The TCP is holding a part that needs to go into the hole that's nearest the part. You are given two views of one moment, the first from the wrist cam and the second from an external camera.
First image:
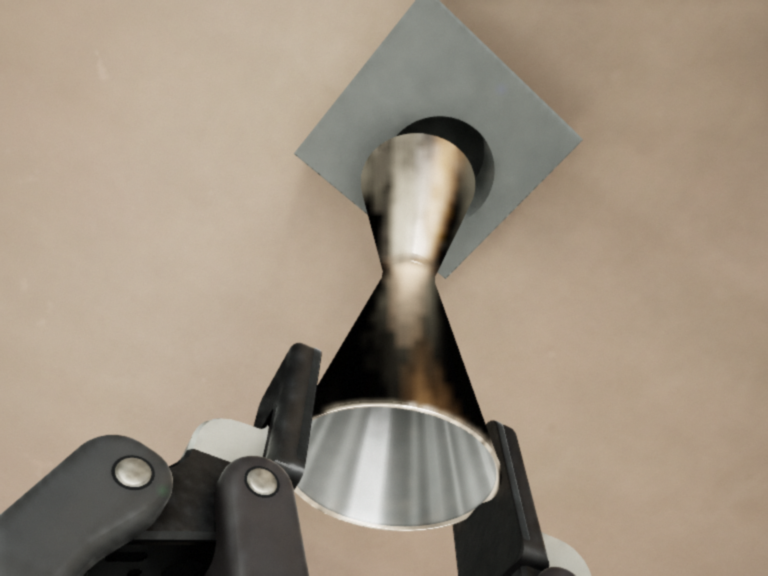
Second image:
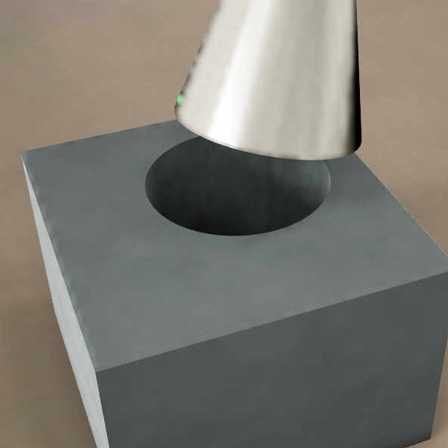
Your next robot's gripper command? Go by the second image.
Tilt the part's back end 11 degrees left and 13 degrees to the near side, pivoting on its leading end. Shift the part 6.8 mm left and 3.5 mm to the far side. Then push it straight in.
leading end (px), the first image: (417, 184)
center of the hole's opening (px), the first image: (438, 173)
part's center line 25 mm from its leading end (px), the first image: (413, 226)
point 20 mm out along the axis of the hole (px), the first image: (440, 187)
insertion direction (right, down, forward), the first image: [0.04, -0.41, 0.91]
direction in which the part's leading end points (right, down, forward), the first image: [0.09, -0.65, 0.75]
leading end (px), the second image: (268, 125)
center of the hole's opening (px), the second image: (237, 178)
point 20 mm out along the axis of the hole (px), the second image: (235, 99)
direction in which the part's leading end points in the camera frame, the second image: [-0.17, 0.89, 0.42]
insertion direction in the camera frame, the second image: [0.01, 0.78, 0.62]
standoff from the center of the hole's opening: 15.8 mm
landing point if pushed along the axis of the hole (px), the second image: (268, 187)
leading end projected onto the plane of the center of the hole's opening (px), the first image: (417, 174)
